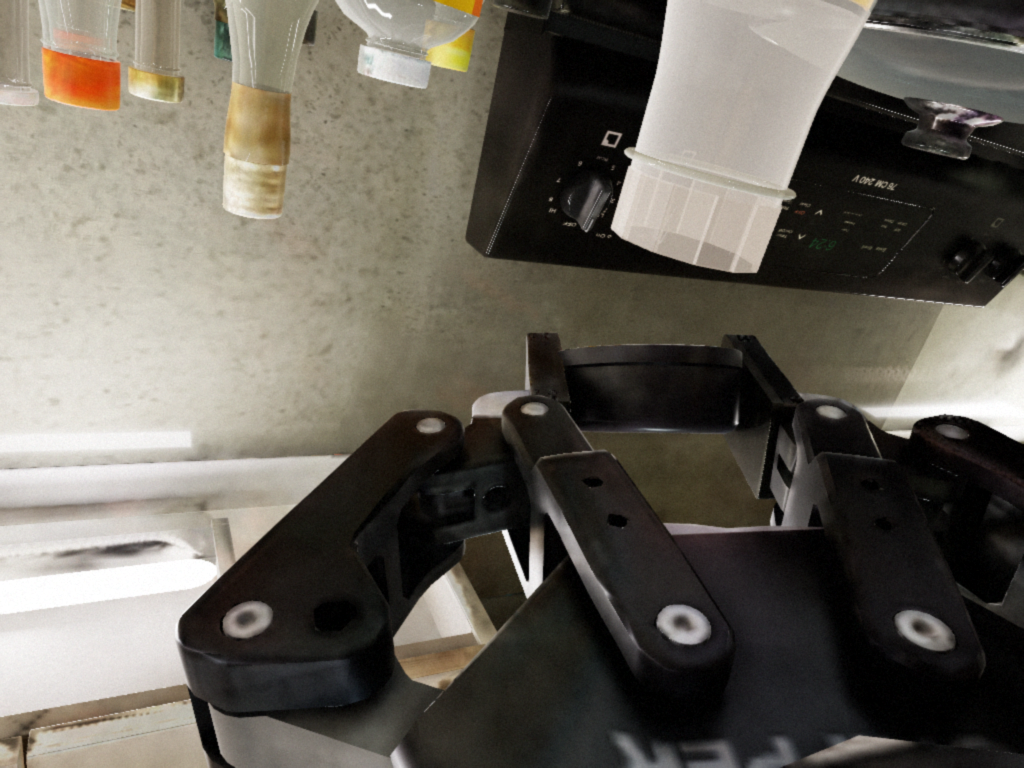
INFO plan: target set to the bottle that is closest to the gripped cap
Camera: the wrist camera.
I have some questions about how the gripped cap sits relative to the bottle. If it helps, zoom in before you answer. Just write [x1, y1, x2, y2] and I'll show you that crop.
[470, 180, 790, 500]
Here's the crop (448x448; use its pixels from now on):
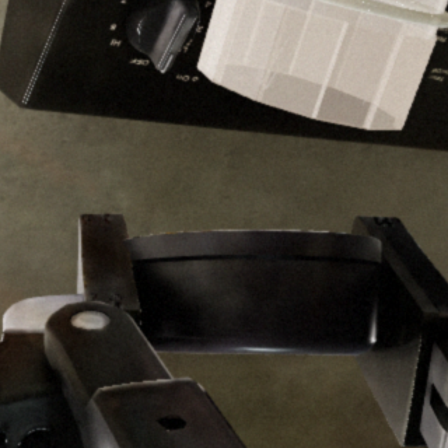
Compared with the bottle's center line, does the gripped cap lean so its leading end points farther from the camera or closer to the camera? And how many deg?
Farther, 24 deg
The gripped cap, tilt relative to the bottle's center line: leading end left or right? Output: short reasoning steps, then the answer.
Leading end at (246, 241)
10 mm back along its center line: (246, 303)
If it were straight, that would be at (228, 296)
The difference has a component of 19.7 px right
At about 6.23 px/mm, that's 19.7 / 6.23 = 3.2 mm
Its back end leans asin(3.2 / 10) = 19° that way, so its leading end points left
Final answer: Left
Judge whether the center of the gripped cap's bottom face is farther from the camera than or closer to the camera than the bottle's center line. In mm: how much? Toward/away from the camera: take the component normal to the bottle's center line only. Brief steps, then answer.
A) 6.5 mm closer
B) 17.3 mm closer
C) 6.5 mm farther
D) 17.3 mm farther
Leading end at (246, 241), bottle at (300, 94)
Gap along the axis ≈ 21.9 mm
Pushed straight on, it lands at (290, 111)
Its miss has a component of 19.7 px closer to the camera
Scale that way ≈ 1.14 px/mm
Offset = 19.7 / 1.14 = 17.3 mm
Final answer: B
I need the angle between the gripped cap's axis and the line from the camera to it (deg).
85 deg
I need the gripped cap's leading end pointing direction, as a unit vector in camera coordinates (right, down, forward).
[0.01, -1.00, 0.04]
